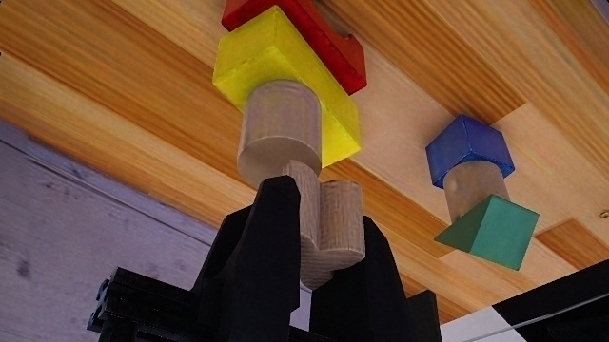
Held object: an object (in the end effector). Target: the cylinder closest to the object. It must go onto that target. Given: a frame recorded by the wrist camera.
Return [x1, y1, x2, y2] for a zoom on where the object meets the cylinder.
[190, 60, 460, 330]
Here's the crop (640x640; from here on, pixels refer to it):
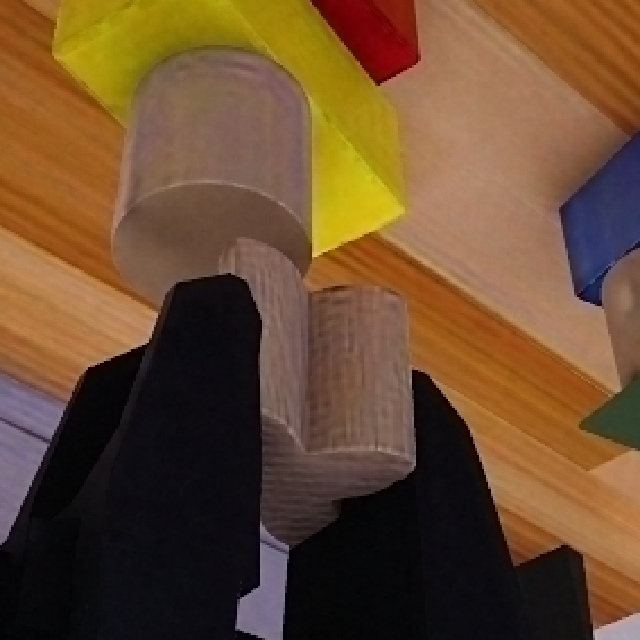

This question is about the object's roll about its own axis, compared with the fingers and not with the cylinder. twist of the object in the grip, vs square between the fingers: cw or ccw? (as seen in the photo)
ccw

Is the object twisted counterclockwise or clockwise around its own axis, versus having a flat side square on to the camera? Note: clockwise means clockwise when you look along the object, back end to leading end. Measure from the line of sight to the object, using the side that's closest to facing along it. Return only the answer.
Clockwise

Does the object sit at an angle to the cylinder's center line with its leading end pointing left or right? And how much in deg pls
Right, 1 degree

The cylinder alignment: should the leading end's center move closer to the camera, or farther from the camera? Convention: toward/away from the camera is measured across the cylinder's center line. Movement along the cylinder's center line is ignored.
Farther

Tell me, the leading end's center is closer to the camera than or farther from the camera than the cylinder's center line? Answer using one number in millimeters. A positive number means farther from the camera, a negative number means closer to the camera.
-5

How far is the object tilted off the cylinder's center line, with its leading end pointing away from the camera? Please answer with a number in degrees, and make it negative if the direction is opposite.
-1
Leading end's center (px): (282, 322)
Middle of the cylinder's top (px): (211, 255)
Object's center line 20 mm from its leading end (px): (278, 452)
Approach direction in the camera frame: [0.02, -0.74, 0.68]
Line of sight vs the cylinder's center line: 47 degrees
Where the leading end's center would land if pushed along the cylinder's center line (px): (283, 235)
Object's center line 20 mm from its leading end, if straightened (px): (280, 451)
